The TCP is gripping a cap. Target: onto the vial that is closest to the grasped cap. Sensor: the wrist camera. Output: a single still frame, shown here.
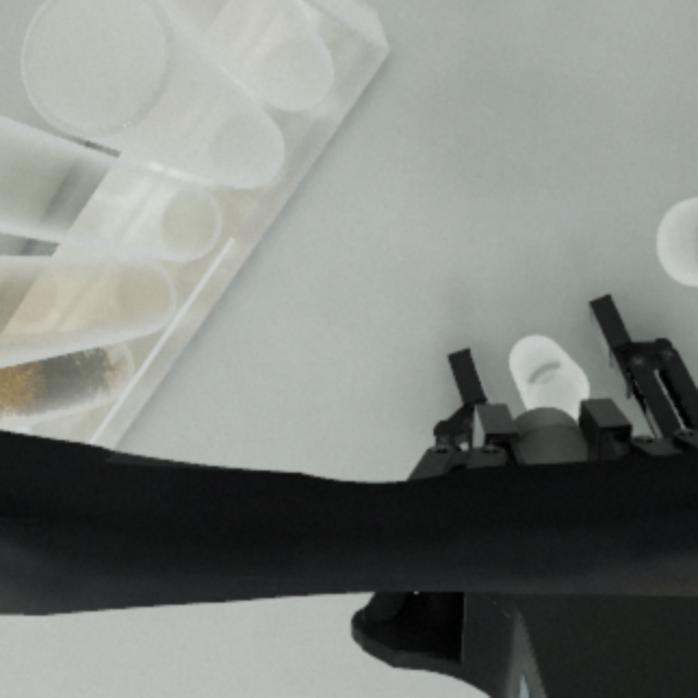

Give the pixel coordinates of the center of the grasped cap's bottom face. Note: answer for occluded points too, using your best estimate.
[540, 441]
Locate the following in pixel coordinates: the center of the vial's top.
[560, 399]
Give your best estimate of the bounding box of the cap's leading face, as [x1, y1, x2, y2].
[500, 405, 579, 475]
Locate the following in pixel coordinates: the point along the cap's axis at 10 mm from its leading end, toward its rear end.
[547, 458]
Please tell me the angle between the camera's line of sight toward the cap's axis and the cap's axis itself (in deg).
28 degrees
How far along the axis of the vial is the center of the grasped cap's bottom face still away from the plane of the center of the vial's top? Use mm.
Can't tell exactly from nearly end-on: probably 6 to 31 mm. A look from the side would settle it.
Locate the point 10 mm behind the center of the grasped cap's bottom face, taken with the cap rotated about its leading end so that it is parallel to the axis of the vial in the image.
[544, 450]
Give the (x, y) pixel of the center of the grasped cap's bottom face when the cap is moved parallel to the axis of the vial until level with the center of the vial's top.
[531, 419]
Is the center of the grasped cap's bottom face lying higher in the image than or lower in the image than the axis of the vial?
lower
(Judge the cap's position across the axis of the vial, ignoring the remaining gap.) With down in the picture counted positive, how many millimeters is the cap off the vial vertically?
5.6 mm
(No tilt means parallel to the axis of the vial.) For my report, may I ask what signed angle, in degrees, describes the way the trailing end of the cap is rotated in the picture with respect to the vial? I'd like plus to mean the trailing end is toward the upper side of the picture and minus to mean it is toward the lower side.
-13°
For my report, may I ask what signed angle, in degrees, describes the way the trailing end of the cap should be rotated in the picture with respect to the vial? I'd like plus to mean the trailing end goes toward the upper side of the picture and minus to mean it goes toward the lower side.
+13°
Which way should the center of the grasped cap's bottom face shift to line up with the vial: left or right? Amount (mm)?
right, 8.4 mm
